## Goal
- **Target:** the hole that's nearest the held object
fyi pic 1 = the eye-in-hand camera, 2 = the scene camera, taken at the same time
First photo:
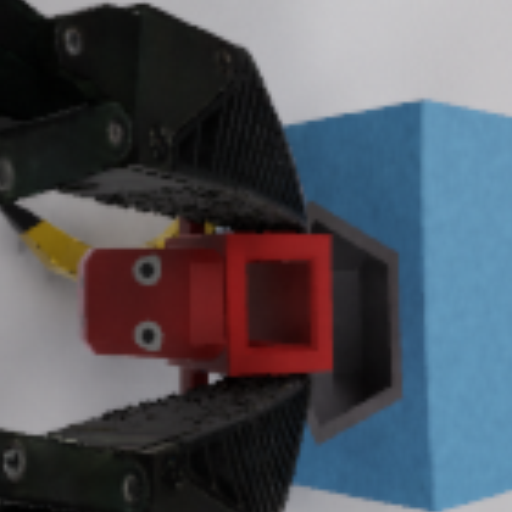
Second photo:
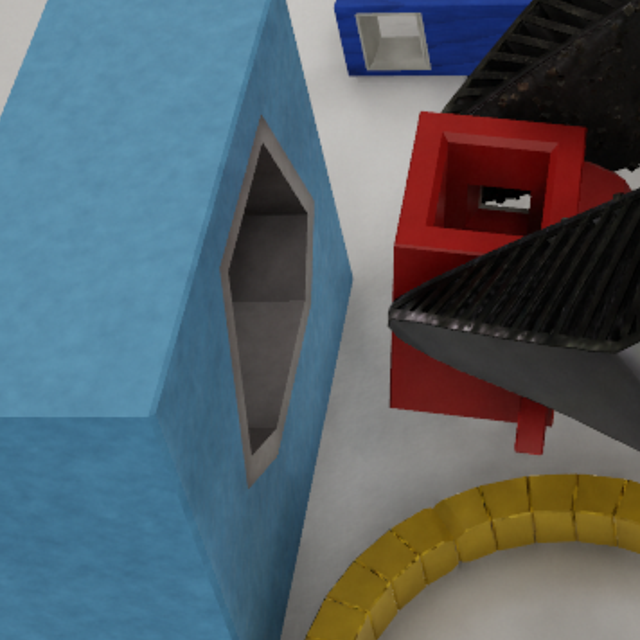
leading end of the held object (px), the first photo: (292, 301)
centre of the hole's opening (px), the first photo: (340, 324)
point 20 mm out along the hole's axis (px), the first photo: (276, 327)
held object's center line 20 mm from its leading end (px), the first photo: (210, 302)
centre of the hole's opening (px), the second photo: (269, 286)
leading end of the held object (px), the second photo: (404, 261)
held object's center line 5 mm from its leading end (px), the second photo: (438, 264)
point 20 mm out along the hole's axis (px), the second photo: (396, 284)
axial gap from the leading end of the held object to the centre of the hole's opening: 24 mm
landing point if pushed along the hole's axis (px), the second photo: (248, 264)
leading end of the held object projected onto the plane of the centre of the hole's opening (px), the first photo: (369, 299)
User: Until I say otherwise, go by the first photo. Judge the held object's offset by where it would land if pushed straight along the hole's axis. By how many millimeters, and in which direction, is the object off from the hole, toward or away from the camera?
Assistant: 11 mm toward the camera
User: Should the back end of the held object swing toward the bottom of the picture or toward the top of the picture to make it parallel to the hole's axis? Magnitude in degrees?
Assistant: 1° down
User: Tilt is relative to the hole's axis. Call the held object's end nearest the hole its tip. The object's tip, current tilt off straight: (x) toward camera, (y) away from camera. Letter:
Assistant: x
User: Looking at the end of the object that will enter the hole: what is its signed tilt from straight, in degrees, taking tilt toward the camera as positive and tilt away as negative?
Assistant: 10°
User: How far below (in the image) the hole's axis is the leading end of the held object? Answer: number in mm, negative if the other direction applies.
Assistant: -6
